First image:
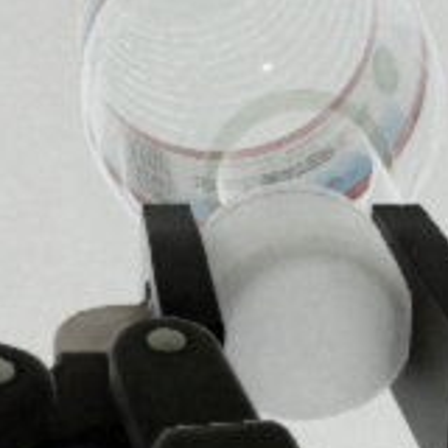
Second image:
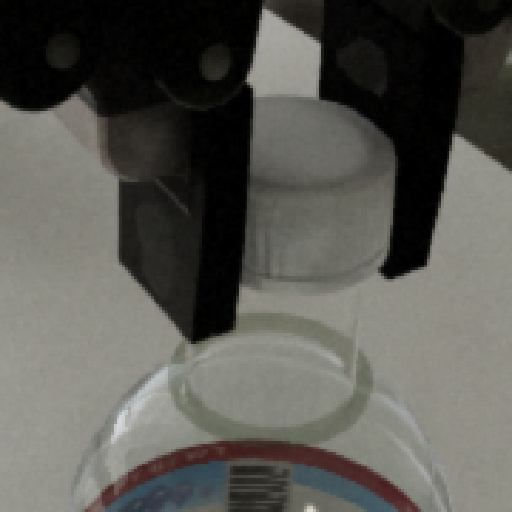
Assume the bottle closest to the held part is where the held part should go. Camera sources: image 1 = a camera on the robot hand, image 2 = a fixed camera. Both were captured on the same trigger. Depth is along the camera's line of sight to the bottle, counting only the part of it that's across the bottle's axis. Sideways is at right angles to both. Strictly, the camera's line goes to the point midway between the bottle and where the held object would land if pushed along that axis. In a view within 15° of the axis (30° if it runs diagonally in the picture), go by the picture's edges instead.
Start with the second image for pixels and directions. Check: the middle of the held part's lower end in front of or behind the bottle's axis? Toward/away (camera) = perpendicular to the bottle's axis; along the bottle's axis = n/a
behind
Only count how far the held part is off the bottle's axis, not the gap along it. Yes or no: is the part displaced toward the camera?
No
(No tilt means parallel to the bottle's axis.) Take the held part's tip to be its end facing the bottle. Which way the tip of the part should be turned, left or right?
It should be turned to the right.
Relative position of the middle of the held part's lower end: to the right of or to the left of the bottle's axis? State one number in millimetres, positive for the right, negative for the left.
2
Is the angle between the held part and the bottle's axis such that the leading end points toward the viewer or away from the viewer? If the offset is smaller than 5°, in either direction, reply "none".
none
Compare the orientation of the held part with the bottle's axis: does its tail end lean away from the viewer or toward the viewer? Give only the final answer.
toward
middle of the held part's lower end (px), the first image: (285, 276)
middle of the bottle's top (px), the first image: (298, 183)
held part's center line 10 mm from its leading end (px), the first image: (299, 314)
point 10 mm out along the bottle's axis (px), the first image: (312, 214)
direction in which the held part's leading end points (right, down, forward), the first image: [0.00, -0.29, 0.96]
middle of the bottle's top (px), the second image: (270, 371)
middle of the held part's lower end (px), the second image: (287, 233)
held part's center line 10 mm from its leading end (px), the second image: (292, 171)
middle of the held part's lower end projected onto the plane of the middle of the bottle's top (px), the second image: (282, 341)
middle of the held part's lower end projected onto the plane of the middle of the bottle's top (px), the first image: (262, 213)
